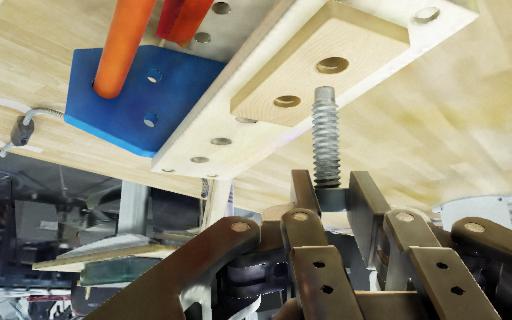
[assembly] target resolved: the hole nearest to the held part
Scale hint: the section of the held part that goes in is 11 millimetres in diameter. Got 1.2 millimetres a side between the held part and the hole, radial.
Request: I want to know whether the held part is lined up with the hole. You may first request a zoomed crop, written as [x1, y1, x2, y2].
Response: [240, 10, 420, 190]
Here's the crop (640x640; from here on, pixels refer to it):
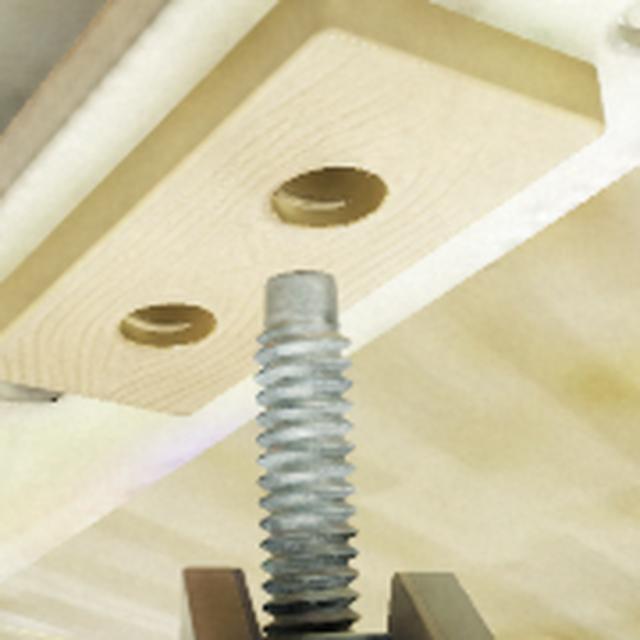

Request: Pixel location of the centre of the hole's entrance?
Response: [329, 199]

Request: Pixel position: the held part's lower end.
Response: [300, 277]

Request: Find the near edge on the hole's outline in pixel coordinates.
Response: [327, 168]

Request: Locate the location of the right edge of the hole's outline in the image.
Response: [387, 192]

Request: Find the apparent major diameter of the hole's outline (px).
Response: 116 px

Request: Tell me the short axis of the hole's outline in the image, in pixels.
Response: 60 px

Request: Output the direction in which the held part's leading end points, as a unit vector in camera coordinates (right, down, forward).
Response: [-0.02, -1.00, 0.08]

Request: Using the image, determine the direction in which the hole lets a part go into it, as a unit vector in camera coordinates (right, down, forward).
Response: [-0.02, -0.94, 0.33]

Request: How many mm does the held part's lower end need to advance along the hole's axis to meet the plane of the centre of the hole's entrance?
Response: 10.2 mm

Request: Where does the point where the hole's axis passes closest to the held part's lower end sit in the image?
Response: [336, 275]

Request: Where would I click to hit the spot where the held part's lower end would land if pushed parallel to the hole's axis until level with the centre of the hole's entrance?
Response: [293, 201]

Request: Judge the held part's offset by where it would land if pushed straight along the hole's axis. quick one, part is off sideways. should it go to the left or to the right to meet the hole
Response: to the right

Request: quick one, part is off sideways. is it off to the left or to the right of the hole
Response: to the left

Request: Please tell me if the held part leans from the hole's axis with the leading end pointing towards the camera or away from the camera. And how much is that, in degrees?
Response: Towards, 14.6 deg

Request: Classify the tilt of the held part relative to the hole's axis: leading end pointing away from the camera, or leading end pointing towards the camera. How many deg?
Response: Towards, 14.6 deg

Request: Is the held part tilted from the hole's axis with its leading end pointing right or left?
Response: Right

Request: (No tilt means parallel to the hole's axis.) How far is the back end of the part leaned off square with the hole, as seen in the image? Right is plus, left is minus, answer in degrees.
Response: -2.9°
